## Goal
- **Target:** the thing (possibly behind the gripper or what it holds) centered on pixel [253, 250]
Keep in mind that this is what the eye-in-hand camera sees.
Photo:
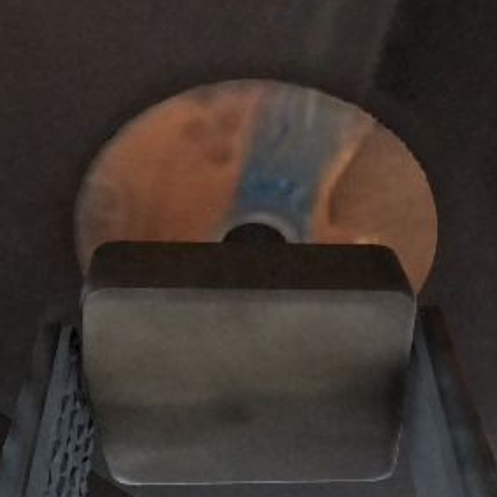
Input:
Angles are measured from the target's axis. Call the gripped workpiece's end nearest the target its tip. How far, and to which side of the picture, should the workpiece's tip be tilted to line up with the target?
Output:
1.7° to the right
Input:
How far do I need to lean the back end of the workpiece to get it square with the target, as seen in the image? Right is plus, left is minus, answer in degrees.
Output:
-1.7°
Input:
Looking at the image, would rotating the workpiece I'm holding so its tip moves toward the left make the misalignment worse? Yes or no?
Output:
Yes
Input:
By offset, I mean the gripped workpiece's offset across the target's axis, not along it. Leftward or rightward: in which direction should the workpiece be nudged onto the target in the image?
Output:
Rightward
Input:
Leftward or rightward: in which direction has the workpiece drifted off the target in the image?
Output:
Leftward
